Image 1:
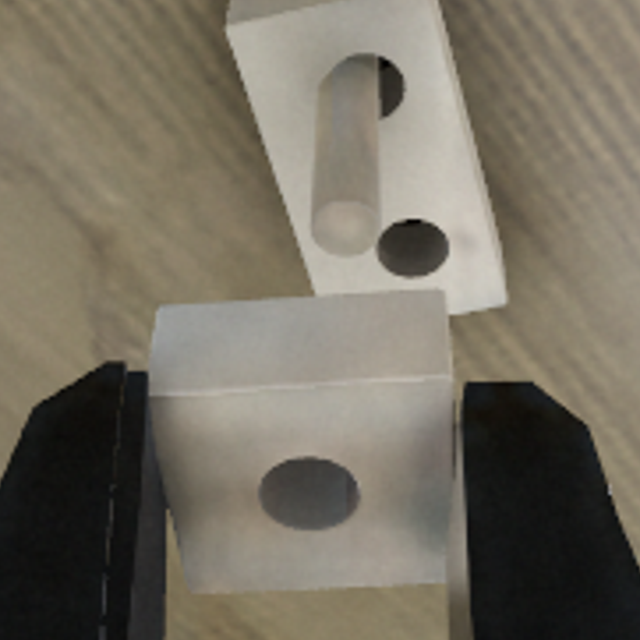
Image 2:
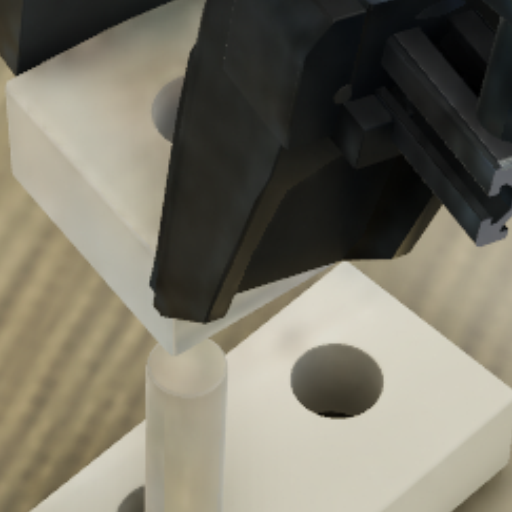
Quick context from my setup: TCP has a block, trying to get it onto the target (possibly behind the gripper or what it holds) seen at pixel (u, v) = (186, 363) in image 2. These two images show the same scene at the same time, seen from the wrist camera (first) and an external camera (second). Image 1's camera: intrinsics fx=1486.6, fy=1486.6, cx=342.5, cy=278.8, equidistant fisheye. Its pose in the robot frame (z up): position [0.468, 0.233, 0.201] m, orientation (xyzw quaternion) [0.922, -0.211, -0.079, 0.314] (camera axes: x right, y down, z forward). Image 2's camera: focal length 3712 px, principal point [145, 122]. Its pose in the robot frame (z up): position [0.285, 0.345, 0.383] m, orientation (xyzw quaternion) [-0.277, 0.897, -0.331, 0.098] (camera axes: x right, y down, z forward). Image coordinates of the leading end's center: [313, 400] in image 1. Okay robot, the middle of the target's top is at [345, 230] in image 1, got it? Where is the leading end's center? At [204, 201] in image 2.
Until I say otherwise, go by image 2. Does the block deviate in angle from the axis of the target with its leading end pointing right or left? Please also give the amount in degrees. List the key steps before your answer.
Leading end at [204, 201]
10 mm back along its center line: [203, 140]
If it were straight, that would be at [206, 140]
The difference has a component of 3.3 px left
At about 9.72 px/mm, that's 3.3 / 9.72 = 0.3 mm
Its back end leans asin(0.3 / 10) = 2° that way, so its leading end points right
Final answer: Right, 2°

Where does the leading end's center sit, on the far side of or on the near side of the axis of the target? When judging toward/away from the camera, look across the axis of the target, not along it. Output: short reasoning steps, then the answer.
Image 2: leading end at [204, 201], target at [186, 363]
Image 1: leading end at [313, 400], target at [345, 230]
Let g be the gap along the axis, d the offset away from image 2's camera, and s the offset to the right in image 2
s ≈ 1.4 mm
In image 2 it looks 17.0 mm out along the axis: 0.6 g + 0.8 d = 17.0
In image 1 it looks -3.1 mm across the axis (right is positive): 0.86 d - 0.51 s = -3.1
Solving: g = 32.0 mm, d = -2.8 mm
Final answer: Near side

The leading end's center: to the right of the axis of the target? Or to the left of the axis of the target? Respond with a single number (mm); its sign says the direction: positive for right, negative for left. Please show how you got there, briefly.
Leading end at [204, 201], target at [186, 363]
Gap along the axis ≈ 32.3 mm
Pushed straight on, it lands at [198, 384]
Its miss has a component of 12.2 px right
Scale that way ≈ 8.94 px/mm
Offset = 12.2 / 8.94 = 1.4 mm
Final answer: 1.4
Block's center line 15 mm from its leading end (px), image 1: [310, 495]
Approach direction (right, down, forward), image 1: [0.01, -0.61, 0.79]
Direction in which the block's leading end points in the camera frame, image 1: [0.00, -0.59, 0.81]
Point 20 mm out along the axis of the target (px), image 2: [190, 252]
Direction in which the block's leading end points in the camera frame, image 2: [0.03, 0.64, 0.77]
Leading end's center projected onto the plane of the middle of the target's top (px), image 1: [320, 228]

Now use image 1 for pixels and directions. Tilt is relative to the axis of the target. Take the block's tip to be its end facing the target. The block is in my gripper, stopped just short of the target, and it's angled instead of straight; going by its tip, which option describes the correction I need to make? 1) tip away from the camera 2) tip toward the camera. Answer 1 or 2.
2
